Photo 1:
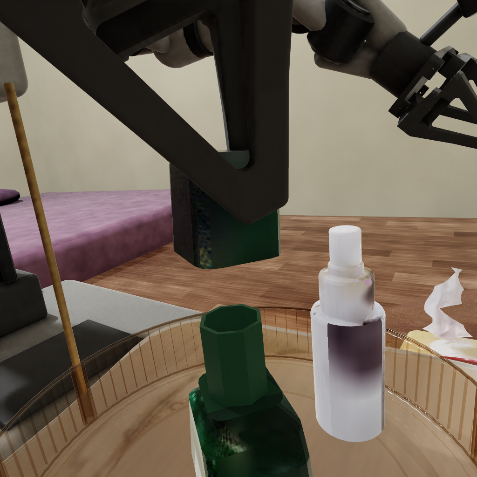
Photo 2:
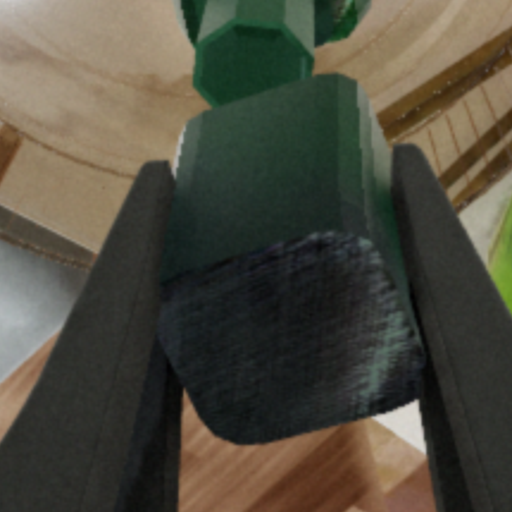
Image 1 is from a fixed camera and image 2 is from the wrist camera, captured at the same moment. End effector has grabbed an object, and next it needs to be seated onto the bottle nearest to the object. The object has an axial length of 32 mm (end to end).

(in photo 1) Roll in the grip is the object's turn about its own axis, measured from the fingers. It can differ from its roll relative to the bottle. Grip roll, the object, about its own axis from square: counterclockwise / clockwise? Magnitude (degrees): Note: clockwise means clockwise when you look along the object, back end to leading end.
16° counterclockwise
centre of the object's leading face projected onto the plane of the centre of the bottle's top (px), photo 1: x=234, y=328
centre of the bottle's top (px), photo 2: x=252, y=72
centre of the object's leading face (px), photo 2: x=293, y=172

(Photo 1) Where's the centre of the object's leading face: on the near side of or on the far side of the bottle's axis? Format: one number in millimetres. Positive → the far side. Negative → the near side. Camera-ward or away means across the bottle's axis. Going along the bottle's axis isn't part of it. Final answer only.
-8.0

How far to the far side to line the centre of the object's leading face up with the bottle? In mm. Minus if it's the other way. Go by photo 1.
8.0

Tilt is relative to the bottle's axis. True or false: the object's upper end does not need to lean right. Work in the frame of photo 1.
true

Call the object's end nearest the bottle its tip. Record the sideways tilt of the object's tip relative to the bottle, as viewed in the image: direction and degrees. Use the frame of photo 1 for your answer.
Left, 4°
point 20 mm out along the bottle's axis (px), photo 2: x=245, y=139
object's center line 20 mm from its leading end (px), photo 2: x=290, y=266
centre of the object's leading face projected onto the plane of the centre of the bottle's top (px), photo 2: x=295, y=71
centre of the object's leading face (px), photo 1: x=225, y=251
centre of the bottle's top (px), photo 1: x=230, y=317
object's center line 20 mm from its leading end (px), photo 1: x=222, y=190

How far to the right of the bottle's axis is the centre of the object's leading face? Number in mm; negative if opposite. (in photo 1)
0.8

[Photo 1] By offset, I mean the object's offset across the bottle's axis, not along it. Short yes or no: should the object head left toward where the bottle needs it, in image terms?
Yes

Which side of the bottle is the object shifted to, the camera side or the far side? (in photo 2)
The camera side, 0.8 mm.

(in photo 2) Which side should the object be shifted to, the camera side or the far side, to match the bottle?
The far side, 0.8 mm.
